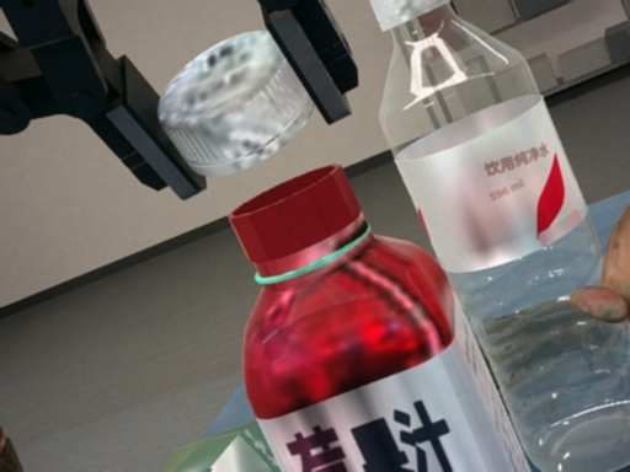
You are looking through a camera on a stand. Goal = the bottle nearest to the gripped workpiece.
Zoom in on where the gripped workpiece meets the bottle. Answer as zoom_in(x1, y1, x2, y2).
zoom_in(140, 0, 410, 270)
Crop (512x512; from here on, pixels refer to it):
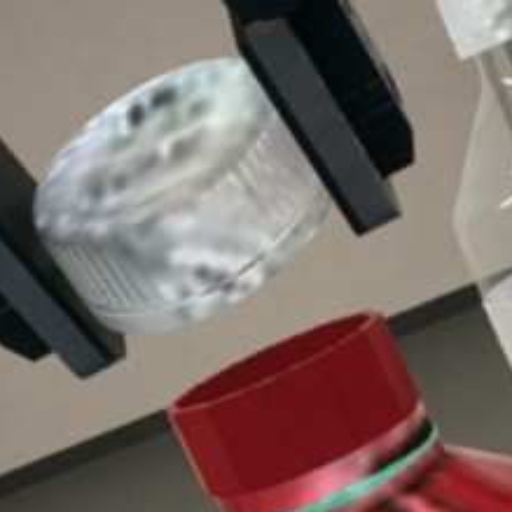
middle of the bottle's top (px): (272, 360)
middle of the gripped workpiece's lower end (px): (209, 234)
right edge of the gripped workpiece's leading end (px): (329, 160)
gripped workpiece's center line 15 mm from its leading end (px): (155, 154)
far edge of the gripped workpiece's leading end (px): (175, 181)
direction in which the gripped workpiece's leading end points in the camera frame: [0.46, 0.67, 0.59]
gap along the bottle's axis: 20.2 mm
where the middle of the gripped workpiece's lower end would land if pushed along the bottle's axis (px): (269, 361)
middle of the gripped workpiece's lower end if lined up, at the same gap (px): (212, 233)
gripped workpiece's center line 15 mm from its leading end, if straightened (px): (163, 137)

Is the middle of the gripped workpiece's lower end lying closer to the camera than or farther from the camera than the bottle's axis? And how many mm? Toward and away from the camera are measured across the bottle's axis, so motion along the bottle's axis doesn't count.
Hard to tell from this view: somewhere between 8.0 mm closer and 3.0 mm farther. I'd look again from closer, or from another side.

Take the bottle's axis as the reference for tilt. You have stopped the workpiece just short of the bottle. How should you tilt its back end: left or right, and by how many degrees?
Right, 8°

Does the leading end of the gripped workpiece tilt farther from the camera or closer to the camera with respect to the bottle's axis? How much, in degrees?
farther, 25 degrees

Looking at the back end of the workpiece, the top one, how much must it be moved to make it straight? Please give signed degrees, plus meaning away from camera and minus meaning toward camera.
+25°
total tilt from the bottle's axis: 26 degrees
